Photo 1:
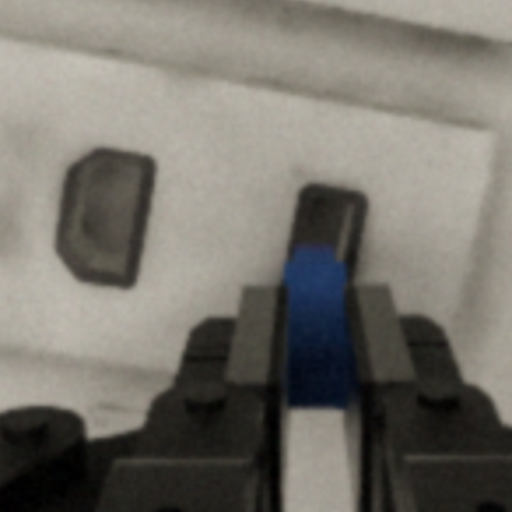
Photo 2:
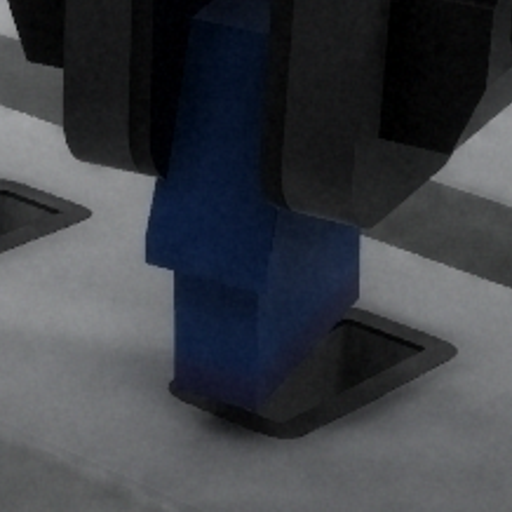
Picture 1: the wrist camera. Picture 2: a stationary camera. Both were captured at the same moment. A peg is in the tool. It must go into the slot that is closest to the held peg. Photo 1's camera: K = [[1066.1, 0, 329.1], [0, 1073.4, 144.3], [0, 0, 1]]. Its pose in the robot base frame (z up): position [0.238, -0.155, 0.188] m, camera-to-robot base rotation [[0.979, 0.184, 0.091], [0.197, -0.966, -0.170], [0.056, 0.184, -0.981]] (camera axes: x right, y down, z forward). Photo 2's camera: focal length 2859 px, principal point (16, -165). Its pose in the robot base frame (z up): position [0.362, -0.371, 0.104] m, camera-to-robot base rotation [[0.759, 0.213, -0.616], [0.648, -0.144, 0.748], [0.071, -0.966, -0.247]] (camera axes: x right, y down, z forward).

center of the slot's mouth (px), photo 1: (322, 255)
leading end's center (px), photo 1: (313, 295)
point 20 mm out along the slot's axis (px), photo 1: (328, 294)
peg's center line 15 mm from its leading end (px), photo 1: (315, 339)
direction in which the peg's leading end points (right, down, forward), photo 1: [-0.03, -0.31, 0.95]
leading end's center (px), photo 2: (269, 341)
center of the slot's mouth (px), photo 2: (315, 368)
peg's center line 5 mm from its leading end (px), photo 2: (270, 280)
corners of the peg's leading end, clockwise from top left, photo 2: (280, 277), (360, 297), (256, 412), (172, 389)
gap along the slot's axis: 4 mm
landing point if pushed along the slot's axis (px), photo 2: (264, 388)
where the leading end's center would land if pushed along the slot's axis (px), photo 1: (312, 287)

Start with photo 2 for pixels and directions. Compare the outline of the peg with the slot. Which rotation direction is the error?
Counterclockwise

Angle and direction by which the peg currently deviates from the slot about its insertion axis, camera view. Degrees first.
11.0° counterclockwise

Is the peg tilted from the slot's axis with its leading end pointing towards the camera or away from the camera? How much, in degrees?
6.3 deg away

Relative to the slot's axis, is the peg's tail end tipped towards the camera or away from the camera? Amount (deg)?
6.3 deg towards

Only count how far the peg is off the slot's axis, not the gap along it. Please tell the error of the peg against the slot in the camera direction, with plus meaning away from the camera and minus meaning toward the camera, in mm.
-5 mm

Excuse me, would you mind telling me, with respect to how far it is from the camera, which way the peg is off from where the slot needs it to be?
Too near the camera

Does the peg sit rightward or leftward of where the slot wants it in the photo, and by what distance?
Leftward, 4 mm

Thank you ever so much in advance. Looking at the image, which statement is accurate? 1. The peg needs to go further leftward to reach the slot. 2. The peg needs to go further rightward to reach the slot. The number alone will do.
2

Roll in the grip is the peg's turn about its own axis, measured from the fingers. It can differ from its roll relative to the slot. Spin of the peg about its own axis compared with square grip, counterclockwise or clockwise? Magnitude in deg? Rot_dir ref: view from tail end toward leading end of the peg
0.4 deg clockwise

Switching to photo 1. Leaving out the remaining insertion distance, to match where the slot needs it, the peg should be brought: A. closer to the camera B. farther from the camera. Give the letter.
A

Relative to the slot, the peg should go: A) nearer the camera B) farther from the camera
A
